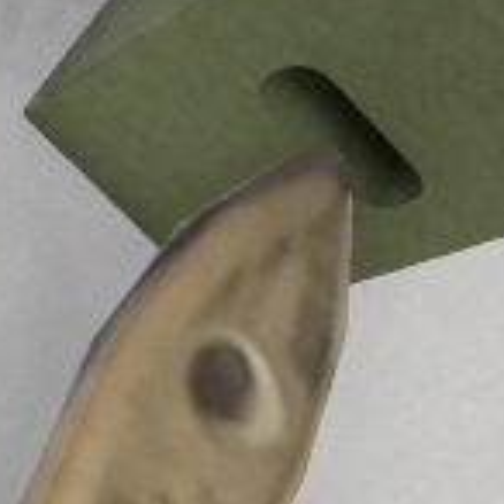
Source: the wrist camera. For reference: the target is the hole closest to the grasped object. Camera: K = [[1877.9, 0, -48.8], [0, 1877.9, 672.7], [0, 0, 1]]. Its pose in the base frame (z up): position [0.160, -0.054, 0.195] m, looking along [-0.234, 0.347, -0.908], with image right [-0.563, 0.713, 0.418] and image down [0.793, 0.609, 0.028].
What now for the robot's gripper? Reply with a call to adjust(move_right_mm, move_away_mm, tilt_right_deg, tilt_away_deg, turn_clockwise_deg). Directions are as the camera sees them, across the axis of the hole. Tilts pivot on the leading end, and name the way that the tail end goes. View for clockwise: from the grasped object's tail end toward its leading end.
adjust(0.1, 0.5, -7, 15, 0)

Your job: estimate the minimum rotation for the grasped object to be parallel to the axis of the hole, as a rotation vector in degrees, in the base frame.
[0, 16, -2]

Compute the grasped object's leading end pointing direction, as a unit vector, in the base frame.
[-0.96, -0.03, -0.28]
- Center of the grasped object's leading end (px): [323, 159]
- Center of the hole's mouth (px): [339, 138]
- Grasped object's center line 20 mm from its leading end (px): [256, 302]
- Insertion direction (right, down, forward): [0.56, -0.79, 0.23]
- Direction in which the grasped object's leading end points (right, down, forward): [0.40, -0.78, 0.47]
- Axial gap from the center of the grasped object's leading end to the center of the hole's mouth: 3.1 mm
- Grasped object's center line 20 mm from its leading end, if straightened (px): [213, 313]
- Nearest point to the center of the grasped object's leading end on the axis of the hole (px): [323, 162]
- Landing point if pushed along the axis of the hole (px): [340, 135]
